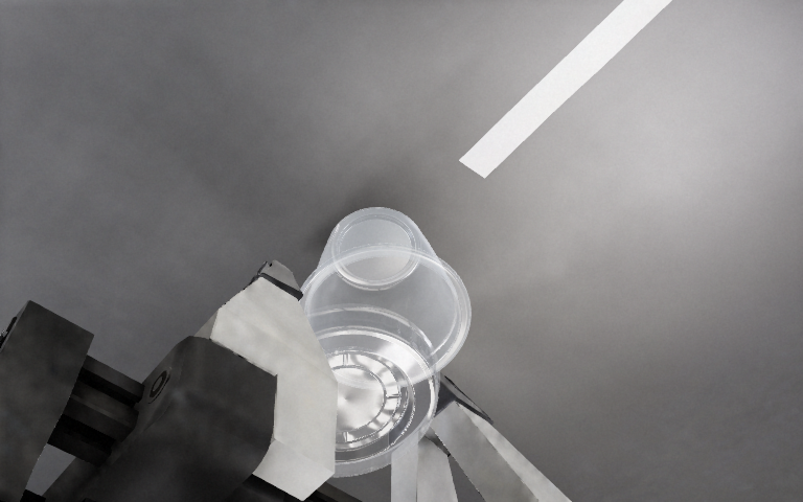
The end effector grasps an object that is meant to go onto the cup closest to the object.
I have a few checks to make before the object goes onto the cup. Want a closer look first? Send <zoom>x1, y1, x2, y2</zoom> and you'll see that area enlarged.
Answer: <zoom>90, 22, 570, 502</zoom>
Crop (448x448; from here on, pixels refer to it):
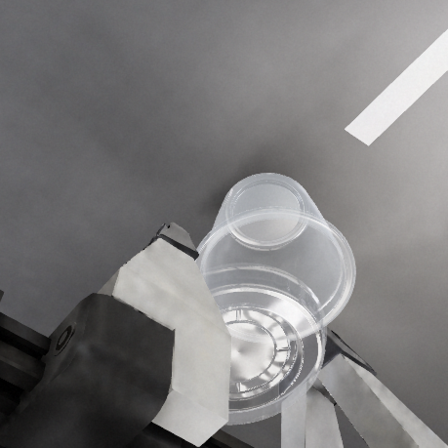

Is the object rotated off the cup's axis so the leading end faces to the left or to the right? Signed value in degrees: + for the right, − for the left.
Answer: -5

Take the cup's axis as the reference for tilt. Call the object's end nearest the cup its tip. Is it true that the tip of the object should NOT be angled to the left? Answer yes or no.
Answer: yes

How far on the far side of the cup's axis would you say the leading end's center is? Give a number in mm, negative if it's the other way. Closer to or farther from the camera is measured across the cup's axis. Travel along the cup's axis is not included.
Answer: +11.1

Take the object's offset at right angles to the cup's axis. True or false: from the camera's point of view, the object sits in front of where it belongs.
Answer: False

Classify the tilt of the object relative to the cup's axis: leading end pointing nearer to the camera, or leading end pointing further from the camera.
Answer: Further

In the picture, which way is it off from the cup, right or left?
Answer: left

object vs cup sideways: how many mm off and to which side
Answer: 10.4 mm, left

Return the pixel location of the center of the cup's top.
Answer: (273, 281)

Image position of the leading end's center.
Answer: (236, 341)

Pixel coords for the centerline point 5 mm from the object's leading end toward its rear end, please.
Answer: (238, 353)

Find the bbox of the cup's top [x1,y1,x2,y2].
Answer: [190, 210, 355, 344]

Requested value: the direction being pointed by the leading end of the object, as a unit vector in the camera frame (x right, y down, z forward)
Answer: [-0.16, -0.45, 0.88]

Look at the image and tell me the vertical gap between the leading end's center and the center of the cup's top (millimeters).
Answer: 9.8

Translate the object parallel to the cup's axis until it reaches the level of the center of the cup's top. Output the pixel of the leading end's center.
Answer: (236, 317)
